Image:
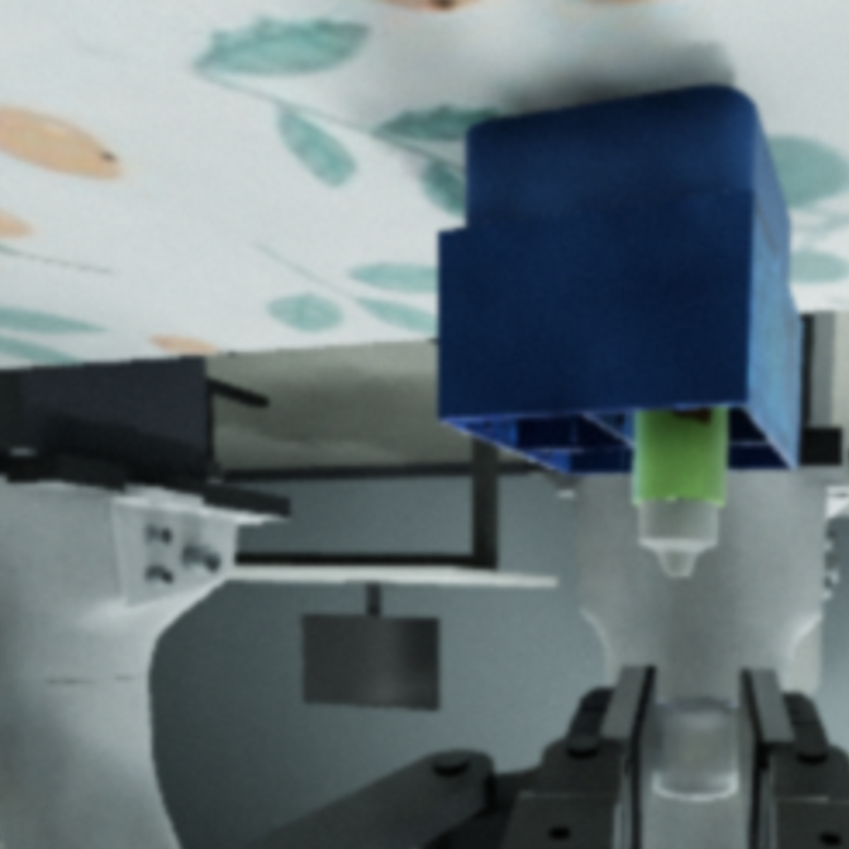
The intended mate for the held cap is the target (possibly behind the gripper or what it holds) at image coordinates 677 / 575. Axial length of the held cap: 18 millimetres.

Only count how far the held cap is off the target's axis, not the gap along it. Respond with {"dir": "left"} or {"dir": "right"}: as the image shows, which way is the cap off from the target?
{"dir": "right"}
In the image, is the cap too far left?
No
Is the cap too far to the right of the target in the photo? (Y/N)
Y
